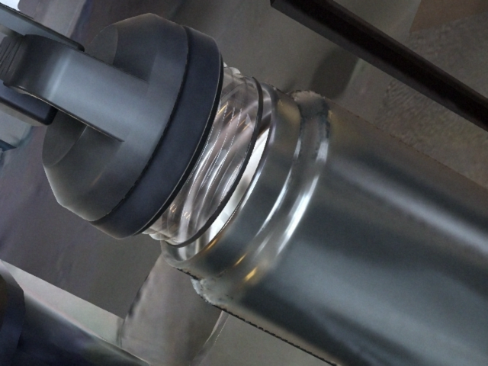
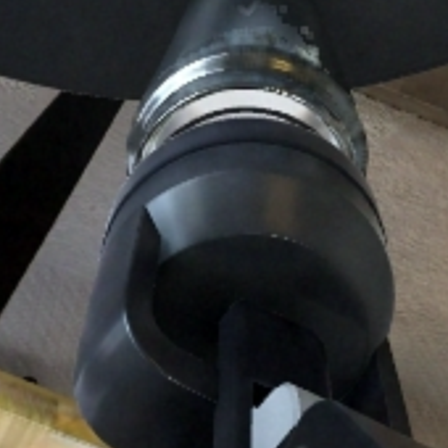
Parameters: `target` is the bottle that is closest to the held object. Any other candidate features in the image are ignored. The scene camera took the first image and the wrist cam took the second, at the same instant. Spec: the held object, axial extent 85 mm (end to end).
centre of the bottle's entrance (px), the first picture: (216, 172)
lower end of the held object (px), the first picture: (214, 163)
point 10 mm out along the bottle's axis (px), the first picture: (193, 160)
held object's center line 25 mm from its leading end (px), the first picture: (155, 133)
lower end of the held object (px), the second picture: (244, 203)
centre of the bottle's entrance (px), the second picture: (245, 191)
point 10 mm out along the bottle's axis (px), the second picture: (244, 209)
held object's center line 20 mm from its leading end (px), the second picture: (245, 242)
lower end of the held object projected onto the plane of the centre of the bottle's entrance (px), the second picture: (244, 200)
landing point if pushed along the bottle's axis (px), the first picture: (218, 165)
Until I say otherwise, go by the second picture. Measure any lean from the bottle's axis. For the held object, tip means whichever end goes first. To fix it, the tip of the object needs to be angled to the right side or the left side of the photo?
It needs to be angled to the right side.
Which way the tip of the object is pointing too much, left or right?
It points too much to the left.
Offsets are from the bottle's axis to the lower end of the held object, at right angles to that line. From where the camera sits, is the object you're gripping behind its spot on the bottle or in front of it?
Behind
